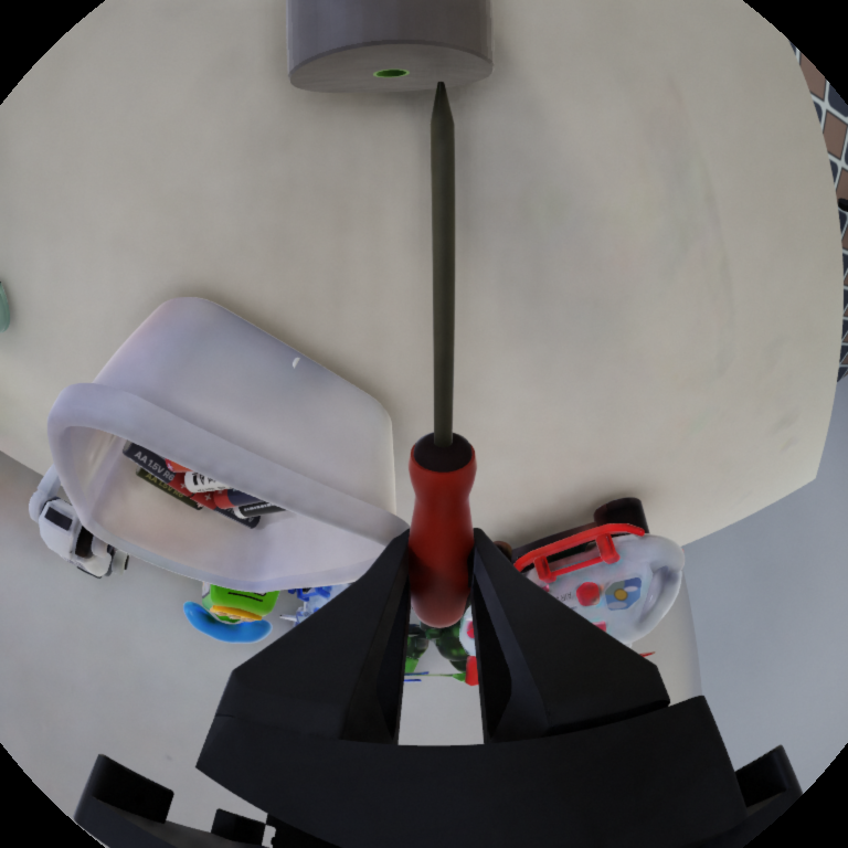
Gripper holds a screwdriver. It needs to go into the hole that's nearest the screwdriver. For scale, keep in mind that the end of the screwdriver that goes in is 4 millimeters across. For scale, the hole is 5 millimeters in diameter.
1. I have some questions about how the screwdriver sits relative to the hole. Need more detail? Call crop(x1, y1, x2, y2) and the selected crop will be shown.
crop(350, 50, 550, 250)
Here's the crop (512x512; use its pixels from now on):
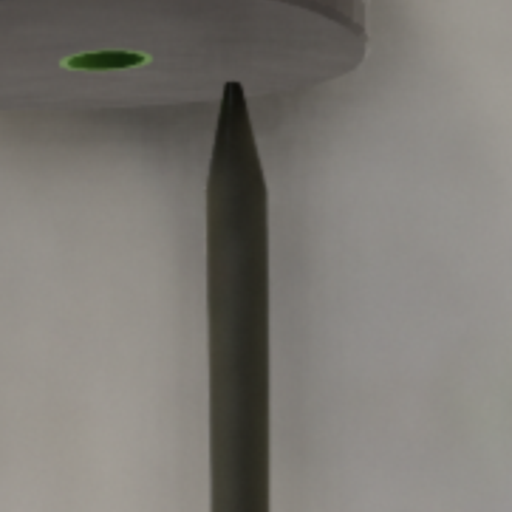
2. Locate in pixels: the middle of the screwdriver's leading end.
[233, 83]
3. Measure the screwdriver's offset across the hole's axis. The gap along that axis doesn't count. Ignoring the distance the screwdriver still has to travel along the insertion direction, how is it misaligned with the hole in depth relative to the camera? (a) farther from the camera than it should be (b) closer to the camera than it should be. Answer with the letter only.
b
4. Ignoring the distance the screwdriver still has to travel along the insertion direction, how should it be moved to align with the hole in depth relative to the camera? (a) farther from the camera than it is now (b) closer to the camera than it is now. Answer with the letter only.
a
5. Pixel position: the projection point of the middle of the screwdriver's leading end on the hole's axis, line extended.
[107, 95]
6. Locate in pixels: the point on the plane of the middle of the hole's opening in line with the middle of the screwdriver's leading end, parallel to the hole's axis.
[232, 48]
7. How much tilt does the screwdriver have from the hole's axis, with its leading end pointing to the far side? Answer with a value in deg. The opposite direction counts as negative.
6
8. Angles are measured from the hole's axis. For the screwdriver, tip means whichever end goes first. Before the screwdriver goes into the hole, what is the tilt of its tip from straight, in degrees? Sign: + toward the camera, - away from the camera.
-6°
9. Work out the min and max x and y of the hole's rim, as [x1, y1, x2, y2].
[67, 51, 144, 69]
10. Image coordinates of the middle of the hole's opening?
[105, 60]
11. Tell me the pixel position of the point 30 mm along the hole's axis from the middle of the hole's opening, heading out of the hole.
[123, 468]
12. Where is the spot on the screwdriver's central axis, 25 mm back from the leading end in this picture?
[239, 440]
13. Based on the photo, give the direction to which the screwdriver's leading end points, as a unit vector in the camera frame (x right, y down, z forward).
[-0.02, -0.83, -0.56]
